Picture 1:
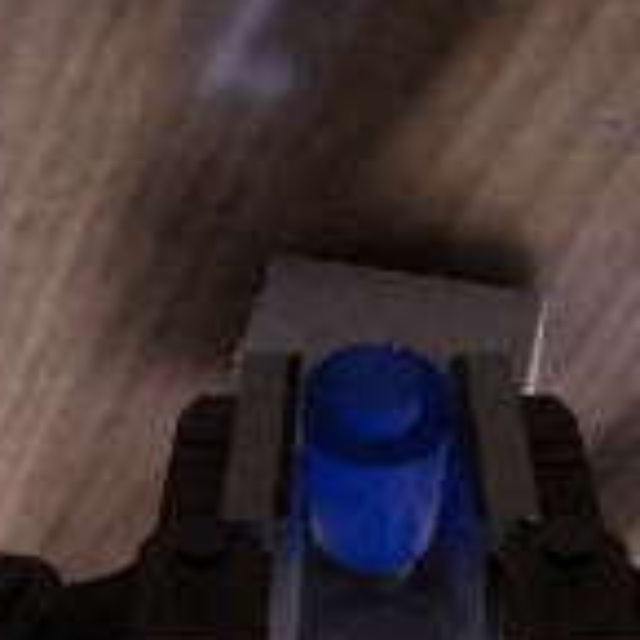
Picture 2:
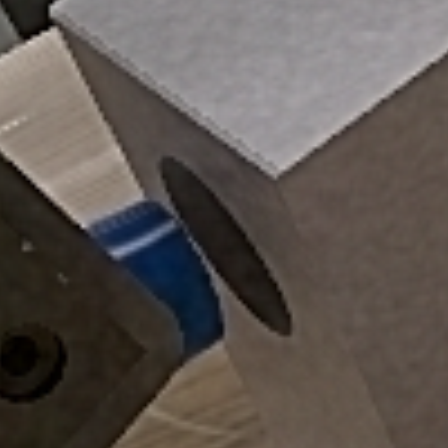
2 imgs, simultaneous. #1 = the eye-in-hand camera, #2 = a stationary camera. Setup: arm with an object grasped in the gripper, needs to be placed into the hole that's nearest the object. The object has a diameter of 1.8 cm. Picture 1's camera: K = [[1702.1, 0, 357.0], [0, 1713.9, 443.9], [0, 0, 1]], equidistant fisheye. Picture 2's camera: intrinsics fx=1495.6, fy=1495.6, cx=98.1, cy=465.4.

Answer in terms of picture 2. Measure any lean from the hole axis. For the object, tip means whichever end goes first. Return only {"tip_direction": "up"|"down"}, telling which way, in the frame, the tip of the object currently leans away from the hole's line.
{"tip_direction": "down"}
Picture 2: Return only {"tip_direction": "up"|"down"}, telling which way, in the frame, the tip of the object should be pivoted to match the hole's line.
{"tip_direction": "up"}
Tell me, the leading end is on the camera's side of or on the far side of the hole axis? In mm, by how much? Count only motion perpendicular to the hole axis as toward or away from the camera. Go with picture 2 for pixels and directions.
5.4 mm to the far side
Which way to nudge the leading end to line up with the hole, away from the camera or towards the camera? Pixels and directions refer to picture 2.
towards
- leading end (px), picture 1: (373, 520)
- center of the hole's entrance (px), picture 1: (332, 549)
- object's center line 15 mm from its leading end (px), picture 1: (375, 448)
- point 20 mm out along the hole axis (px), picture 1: (333, 434)
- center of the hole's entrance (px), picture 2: (224, 247)
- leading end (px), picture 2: (184, 269)
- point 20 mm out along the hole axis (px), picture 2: (48, 376)
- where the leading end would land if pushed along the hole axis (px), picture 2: (211, 249)
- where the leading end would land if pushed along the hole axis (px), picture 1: (373, 538)
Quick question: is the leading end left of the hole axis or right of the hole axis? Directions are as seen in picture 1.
right
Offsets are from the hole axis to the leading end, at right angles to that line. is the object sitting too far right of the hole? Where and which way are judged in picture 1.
yes
